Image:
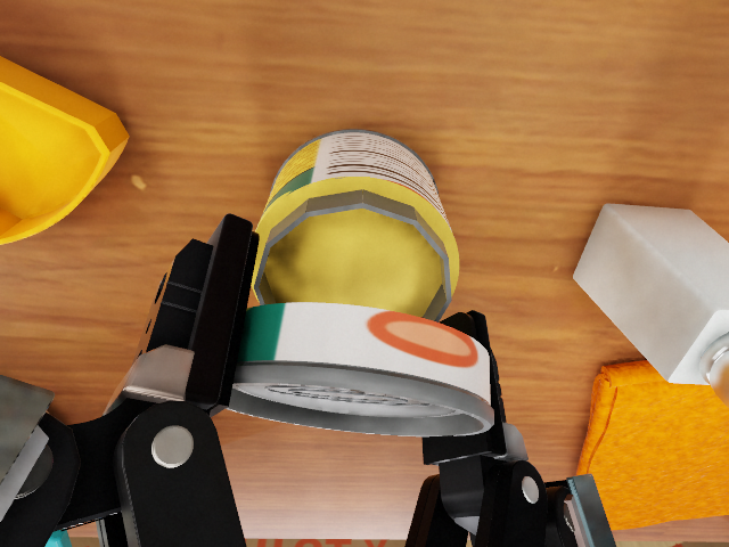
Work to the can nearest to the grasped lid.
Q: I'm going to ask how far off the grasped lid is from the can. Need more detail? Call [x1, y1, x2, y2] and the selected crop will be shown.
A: [160, 117, 590, 547]
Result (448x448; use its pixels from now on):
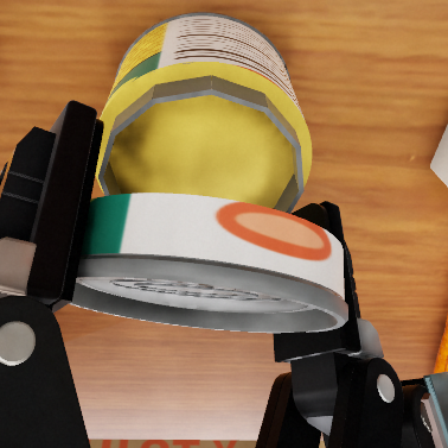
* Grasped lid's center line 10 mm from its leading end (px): (195, 291)
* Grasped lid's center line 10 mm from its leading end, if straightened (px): (199, 281)
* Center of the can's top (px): (202, 184)
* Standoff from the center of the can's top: 24 mm
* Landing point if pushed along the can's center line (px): (201, 184)

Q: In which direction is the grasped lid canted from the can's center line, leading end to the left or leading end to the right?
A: Right
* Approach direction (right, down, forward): [-0.01, -0.56, 0.83]

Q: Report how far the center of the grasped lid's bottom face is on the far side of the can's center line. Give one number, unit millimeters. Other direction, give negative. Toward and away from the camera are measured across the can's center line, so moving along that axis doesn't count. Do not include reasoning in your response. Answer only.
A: 0

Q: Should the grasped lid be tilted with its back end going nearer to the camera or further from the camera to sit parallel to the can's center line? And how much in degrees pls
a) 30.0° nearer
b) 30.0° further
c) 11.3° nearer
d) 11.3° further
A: a

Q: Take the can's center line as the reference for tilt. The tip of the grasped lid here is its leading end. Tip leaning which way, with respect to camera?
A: Toward the camera.
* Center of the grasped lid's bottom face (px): (200, 246)
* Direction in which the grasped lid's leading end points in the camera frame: [0.10, -0.89, 0.44]

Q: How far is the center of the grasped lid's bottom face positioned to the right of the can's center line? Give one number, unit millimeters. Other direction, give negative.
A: 0
